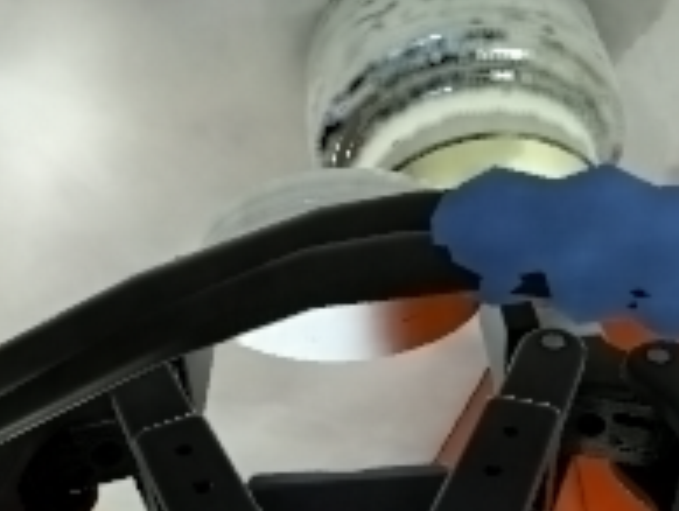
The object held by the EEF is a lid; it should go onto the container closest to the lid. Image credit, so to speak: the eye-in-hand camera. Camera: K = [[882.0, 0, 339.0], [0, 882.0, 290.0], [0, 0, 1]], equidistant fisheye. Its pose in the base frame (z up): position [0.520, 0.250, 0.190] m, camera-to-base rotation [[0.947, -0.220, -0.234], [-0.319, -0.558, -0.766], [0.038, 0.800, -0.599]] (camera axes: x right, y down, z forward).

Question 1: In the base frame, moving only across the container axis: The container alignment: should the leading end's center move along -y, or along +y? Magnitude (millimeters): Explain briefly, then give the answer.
Move right ≈ 32.9 mm, along [0.98, -0.18, 0.00]
Move to the far side ≈ 3.4 mm, along [-0.18, -0.98, 0.00]
y: 32.9 × -0.18 + 3.4 × -0.98 = -9.3 mm
=> 9.3 mm -y
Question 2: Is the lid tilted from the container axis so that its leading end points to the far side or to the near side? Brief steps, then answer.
Leading end at (341, 251)
10 mm back along its center line: (343, 290)
If it were straight, that would be at (343, 287)
The difference has a component of 3.7 px to the far side
At about 2.8 px/mm, that's 3.7 / 2.8 = 1.3 mm
Its rear end leans asin(1.3 / 10) = 7° that way, so its leading end points to the near side
=> Near side
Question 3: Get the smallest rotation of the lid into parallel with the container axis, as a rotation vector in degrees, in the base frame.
[-7, 2, 0]
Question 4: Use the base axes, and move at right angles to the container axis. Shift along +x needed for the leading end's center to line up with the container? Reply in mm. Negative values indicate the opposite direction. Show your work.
Move right ≈ 32.9 mm, along [0.98, -0.18, 0.00]
Move to the far side ≈ 3.4 mm, along [-0.18, -0.98, 0.00]
x: 32.9 × 0.98 + 3.4 × -0.18 = 31.6 mm
=> 31.6
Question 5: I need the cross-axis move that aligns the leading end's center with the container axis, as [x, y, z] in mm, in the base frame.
[31.7, -9.3, 0.0]
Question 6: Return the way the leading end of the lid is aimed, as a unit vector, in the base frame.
[0.04, 0.13, -0.99]
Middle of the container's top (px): (485, 227)
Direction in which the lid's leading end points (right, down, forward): [-0.04, -0.87, 0.49]
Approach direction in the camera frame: [-0.04, -0.80, 0.60]
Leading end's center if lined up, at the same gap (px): (488, 243)
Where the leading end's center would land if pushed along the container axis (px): (340, 235)
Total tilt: 8°
